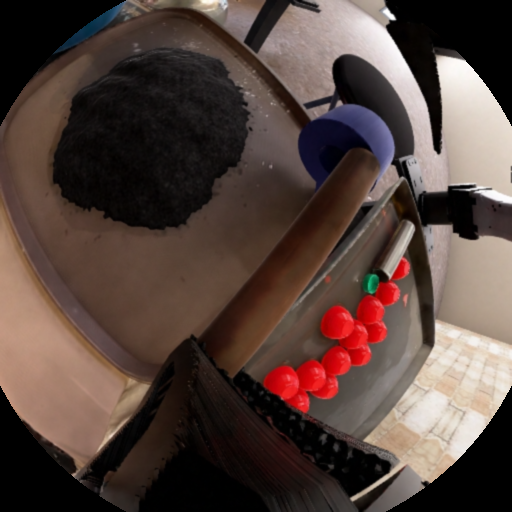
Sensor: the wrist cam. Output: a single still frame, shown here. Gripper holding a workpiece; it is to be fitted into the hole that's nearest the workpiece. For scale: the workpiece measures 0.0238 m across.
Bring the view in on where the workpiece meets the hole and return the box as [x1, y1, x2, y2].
[280, 80, 470, 270]
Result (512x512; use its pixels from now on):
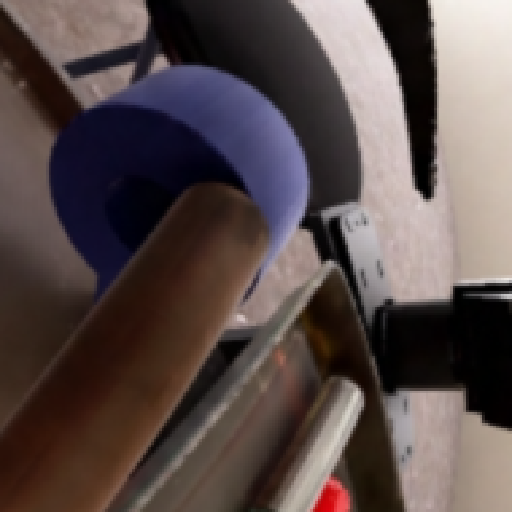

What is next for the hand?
Tilt the workpiece's tail end 4.8° left, pivoting on its leading end. Move the workpiece 14.0 mm left and 21.0 mm away from the camera. Then guide it straight in.

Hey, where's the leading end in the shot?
(224, 224)

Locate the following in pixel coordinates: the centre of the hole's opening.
(146, 221)

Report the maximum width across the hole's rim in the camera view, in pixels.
102 px

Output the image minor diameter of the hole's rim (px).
70 px

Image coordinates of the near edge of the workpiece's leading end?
(254, 197)

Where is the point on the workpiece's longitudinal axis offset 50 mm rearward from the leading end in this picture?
(128, 365)

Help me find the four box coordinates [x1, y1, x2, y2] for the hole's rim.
[104, 176, 191, 263]

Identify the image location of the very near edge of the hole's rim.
(171, 193)

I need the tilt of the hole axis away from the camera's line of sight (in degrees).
43.5°

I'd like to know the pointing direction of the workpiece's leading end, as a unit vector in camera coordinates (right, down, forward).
[0.63, -0.75, 0.21]

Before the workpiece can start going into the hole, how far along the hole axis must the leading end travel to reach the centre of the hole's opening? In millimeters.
3.2 mm

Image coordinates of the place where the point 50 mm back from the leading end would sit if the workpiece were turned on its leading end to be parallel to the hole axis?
(110, 350)

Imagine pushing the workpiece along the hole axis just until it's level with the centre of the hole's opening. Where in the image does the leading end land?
(229, 218)
